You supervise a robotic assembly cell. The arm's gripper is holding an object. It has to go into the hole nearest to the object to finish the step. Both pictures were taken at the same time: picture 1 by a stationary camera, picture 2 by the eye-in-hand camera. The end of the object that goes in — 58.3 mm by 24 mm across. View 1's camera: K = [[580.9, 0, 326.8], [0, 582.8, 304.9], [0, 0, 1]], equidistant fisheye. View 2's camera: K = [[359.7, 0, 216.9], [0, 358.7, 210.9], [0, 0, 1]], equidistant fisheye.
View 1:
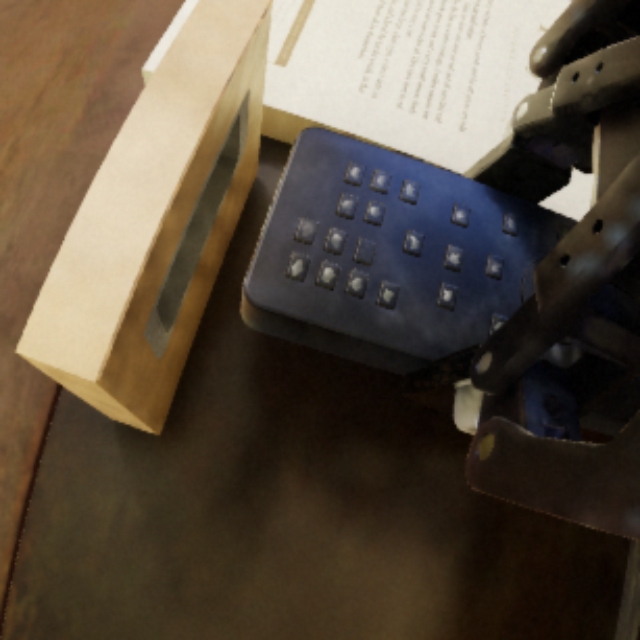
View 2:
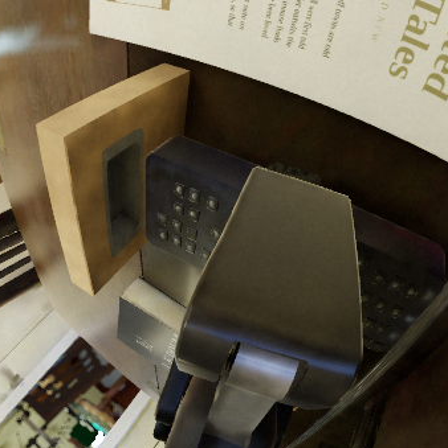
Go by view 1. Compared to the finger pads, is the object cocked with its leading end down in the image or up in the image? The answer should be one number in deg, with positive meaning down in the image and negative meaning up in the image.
1

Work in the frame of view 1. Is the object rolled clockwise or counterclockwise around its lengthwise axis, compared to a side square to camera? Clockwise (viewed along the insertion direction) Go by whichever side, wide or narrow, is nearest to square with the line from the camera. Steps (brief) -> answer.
Across its leading end, its midline runs from [238, 308] to [295, 146]
Square to the camera, that would run from [240, 312] to [297, 130]
So it's rolled about 28° clockwise
=> clockwise

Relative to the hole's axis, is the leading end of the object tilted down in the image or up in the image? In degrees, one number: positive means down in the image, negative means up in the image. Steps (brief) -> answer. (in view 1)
Leading end at [268, 221]
50 mm back along its center line: [436, 275]
If it were straight, that would be at [436, 275]
The difference has a component of 0.1 px up in the image
At about 3.51 px/mm, that's 0.1 / 3.51 = 0.0 mm
Its rear end leans asin(0.0 / 50) = 0° that way
=> 0

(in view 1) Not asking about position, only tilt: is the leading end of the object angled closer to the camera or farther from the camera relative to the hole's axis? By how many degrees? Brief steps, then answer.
If it were straight, the object would be seen about 85° from end-on
It's seen about 86° from end-on
Its rear end leans 86 - 85 = 1° farther from the camera, so its leading end points closer to the camera
=> closer, 1°

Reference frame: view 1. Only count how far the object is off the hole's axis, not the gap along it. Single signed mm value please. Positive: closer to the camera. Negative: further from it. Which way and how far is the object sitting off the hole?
-9.8

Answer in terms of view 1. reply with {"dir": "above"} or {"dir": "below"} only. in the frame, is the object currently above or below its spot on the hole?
{"dir": "above"}
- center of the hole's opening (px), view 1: [202, 221]
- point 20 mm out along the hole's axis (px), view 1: [273, 244]
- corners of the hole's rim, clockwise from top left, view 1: [240, 109], [239, 159], [167, 337], [155, 307]
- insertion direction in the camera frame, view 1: [-0.95, -0.30, -0.04]
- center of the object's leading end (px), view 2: [157, 189]
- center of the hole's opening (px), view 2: [125, 197]
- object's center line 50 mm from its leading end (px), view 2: [248, 230]
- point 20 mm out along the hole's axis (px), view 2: [156, 213]
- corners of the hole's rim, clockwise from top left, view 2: [105, 162], [140, 138], [140, 223], [113, 249]
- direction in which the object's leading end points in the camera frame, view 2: [-0.88, -0.40, 0.27]
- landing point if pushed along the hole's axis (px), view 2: [132, 177]
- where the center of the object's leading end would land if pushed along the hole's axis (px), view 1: [215, 204]
